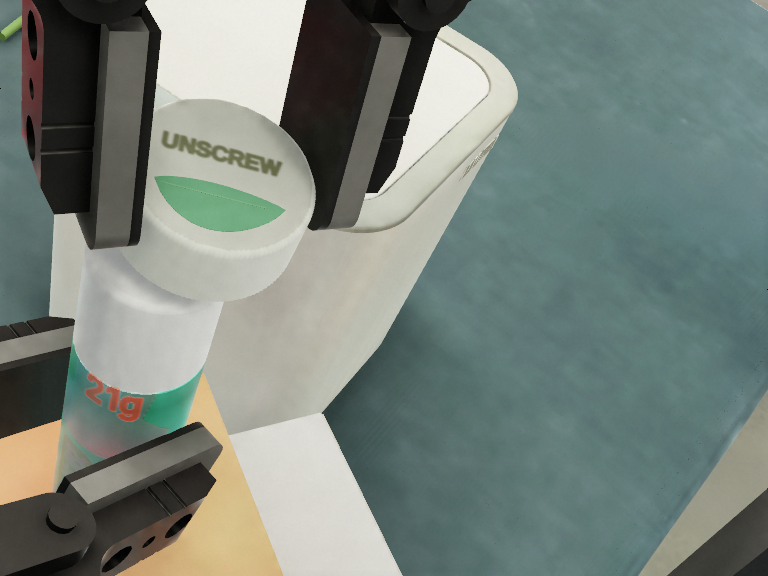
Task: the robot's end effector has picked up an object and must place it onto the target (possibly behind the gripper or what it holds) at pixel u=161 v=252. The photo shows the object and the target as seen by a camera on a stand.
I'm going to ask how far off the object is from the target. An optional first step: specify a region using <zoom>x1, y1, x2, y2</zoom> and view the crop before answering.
<zoom>10, 40, 420, 450</zoom>
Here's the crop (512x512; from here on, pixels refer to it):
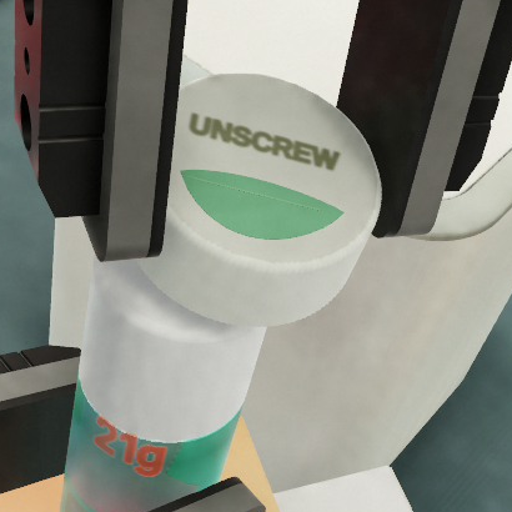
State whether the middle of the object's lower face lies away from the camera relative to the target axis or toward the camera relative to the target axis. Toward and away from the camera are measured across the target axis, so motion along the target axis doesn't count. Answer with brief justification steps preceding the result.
Leading end at (242, 225), target at (189, 265)
Gap along the axis ≈ 5.0 mm
Pushed straight on, it lands at (236, 251)
Its miss has a component of 24.6 px away from the camera
Scale that way ≈ 5.32 px/mm
Offset = 24.6 / 5.32 = 4.6 mm
Answer: Away
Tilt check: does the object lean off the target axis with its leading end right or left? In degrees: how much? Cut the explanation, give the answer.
5° left
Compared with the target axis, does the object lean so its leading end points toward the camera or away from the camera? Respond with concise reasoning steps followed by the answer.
If it were straight, the object would be seen about 45° from end-on
It's seen about 37° from end-on
Its tail end leans 45 - 37 = 8° toward the camera, so its leading end points away from the camera
Answer: Away
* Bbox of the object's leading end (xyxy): [121, 131, 354, 328]
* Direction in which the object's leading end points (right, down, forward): [-0.37, 0.50, 0.78]
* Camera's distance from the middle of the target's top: 16.9 cm
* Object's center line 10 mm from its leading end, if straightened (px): (255, 172)
